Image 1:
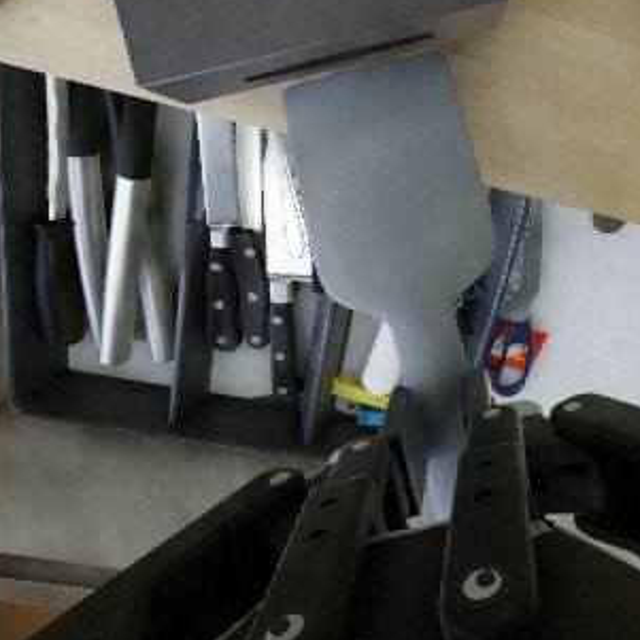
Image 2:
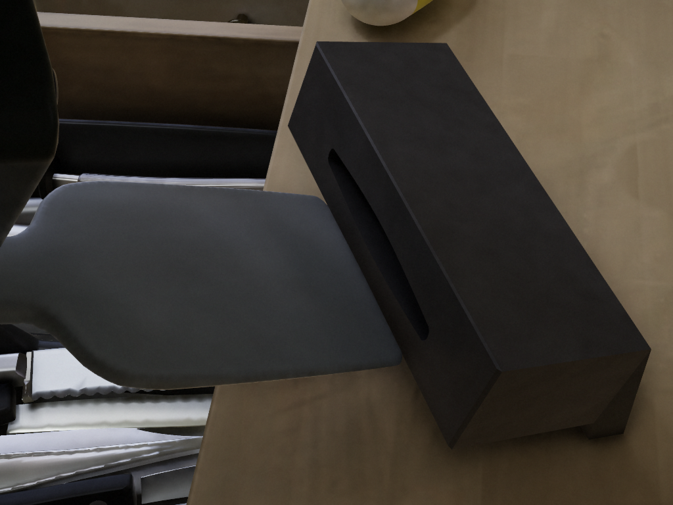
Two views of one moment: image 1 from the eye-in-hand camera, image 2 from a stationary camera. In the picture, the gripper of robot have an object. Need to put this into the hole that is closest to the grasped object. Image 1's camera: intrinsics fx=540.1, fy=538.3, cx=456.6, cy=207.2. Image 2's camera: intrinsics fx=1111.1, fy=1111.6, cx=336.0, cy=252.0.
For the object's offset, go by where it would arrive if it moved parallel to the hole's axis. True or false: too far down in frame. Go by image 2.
True
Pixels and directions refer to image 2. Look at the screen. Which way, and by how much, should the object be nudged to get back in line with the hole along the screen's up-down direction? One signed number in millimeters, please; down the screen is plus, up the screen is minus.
-8.4 mm
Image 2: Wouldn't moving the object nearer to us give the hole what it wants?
Yes
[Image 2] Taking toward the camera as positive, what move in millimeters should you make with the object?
2.7 mm
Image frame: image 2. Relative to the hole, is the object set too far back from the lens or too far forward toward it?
Too far back from the lens, 2.7 mm.
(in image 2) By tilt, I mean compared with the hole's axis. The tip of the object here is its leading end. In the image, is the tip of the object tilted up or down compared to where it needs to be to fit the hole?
down
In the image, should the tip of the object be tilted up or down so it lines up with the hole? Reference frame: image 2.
up
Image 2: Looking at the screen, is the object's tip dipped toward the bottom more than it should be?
Yes
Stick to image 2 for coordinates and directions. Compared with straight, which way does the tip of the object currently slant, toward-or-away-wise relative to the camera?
Away from the camera
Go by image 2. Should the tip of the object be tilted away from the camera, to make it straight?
No
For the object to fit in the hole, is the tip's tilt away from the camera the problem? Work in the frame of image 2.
Yes
